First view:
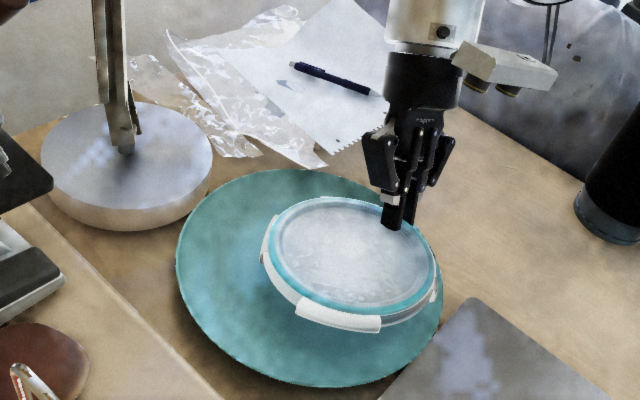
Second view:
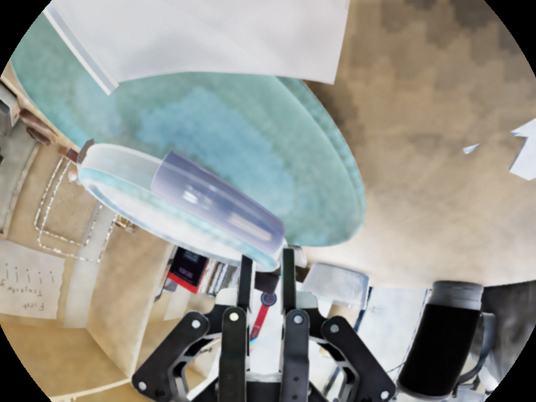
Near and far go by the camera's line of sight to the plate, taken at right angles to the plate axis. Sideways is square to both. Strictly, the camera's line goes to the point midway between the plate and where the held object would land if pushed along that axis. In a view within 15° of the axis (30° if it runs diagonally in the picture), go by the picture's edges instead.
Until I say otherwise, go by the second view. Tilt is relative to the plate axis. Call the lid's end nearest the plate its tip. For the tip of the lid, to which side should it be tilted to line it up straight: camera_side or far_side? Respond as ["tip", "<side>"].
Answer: ["tip", "camera_side"]
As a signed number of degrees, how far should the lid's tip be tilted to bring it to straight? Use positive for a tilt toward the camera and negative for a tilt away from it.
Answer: +8°
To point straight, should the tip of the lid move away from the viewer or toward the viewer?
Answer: toward
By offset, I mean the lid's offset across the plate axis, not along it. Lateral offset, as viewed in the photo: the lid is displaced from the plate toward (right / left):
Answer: Right
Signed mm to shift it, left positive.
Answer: 28.5 mm
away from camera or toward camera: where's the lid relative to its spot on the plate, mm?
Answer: away from camera, 10.3 mm
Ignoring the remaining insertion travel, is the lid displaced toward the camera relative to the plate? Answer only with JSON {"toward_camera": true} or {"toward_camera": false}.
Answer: {"toward_camera": false}
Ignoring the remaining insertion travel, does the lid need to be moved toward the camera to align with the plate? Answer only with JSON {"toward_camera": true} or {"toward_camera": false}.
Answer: {"toward_camera": true}
